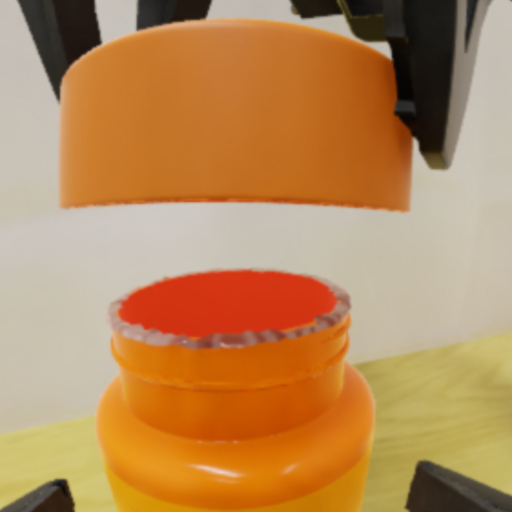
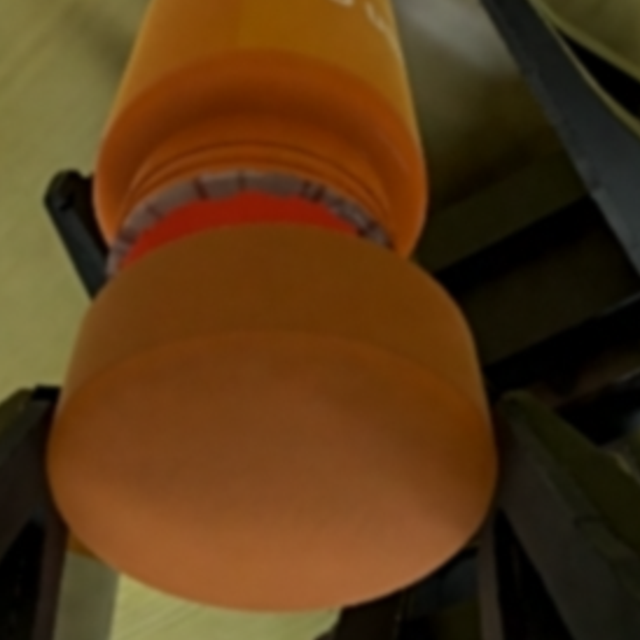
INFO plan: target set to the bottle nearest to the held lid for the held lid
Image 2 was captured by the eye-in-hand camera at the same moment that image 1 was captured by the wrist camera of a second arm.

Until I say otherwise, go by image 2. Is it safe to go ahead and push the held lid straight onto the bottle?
No. Swing the held lid's rear end 5.3 deg farther from the camera, pivoting on its leading end. Shift the held lid 3.1 mm left and 1.6 mm closer to the camera. Then slide it straight on.
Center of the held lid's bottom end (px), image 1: (234, 201)
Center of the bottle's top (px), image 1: (229, 293)
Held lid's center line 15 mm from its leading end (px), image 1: (236, 104)
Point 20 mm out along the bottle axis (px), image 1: (222, 171)
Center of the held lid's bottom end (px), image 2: (273, 388)
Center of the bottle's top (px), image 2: (254, 293)
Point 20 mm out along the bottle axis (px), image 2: (246, 408)
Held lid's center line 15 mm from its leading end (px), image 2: (271, 480)
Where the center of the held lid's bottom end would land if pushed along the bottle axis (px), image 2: (277, 303)
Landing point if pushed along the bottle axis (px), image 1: (239, 299)
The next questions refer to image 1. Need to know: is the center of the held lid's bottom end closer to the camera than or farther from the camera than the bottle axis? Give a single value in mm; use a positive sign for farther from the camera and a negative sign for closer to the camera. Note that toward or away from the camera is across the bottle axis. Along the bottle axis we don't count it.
-3.2
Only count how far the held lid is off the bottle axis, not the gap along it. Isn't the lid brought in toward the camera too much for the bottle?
Yes
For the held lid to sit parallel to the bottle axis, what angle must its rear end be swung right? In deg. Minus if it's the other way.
-3.4
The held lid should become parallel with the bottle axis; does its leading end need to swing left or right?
Right
